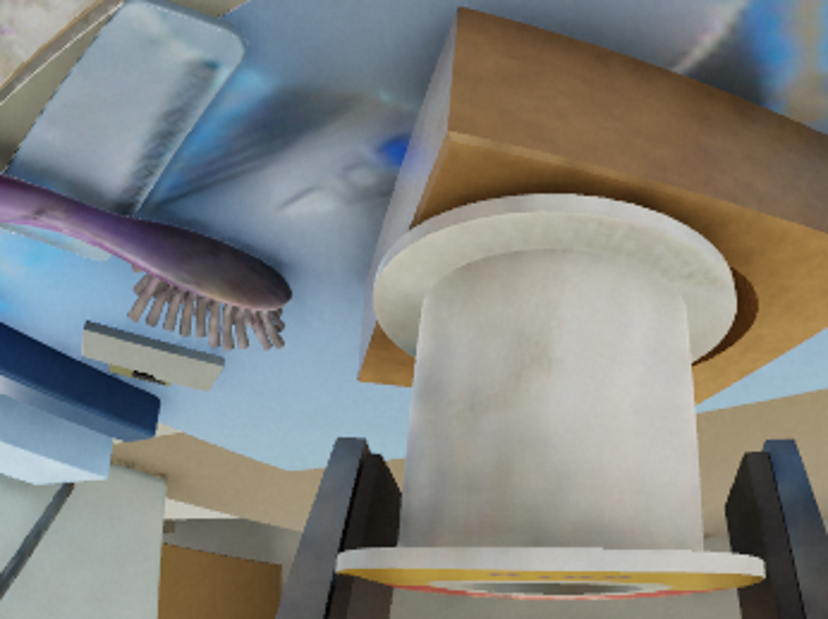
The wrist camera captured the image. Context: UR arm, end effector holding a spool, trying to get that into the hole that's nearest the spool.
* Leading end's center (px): (554, 309)
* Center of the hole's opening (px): (605, 331)
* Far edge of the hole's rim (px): (605, 385)
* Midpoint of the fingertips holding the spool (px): (565, 482)
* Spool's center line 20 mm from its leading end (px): (552, 447)
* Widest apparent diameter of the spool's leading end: 359 px
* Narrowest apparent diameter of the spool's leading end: 184 px
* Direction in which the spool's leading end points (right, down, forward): [0.01, -0.89, 0.46]
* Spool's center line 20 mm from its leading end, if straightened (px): (562, 448)
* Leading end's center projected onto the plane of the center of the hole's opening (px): (553, 288)
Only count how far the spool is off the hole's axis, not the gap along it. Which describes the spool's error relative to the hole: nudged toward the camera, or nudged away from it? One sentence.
It's nudged toward the camera.
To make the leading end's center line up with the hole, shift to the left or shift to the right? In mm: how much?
7 mm right
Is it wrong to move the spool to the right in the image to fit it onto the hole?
No
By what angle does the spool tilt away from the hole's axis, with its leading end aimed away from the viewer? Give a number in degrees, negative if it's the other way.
2
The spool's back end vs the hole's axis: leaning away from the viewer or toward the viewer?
Toward
